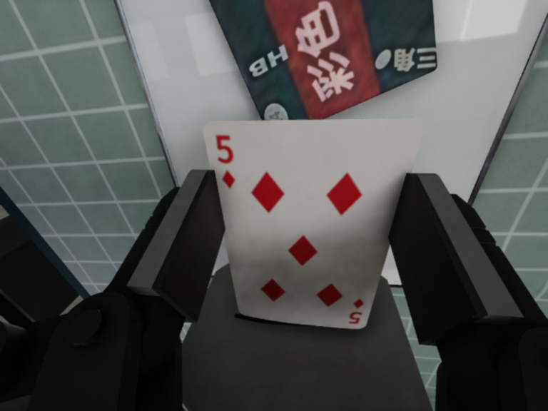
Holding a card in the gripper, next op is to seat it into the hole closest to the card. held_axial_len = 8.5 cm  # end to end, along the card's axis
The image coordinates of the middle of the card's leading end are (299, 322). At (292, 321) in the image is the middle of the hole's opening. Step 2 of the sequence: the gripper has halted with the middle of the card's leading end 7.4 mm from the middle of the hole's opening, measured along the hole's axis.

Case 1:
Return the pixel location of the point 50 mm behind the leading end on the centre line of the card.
(303, 233)
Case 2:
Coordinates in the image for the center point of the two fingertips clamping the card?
(304, 201)
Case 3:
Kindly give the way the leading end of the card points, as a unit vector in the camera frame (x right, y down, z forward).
[0.03, 0.85, 0.52]
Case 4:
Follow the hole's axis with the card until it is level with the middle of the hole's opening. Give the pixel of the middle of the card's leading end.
(300, 332)
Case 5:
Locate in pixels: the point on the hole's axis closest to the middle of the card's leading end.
(291, 312)
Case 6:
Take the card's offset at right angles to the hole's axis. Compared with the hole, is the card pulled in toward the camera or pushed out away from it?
Pulled in
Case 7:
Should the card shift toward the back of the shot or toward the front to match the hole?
Toward the back
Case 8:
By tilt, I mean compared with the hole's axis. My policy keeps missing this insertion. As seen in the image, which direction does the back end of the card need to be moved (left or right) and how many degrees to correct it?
Left, 3 degrees
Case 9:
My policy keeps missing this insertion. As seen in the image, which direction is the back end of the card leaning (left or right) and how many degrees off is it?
Right, 3 degrees
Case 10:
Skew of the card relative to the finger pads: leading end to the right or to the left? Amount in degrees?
0°
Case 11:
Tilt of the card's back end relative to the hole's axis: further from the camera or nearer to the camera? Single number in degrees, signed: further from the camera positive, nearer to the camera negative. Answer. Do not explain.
0
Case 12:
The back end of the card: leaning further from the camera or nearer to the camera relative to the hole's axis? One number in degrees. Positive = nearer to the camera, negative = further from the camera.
0
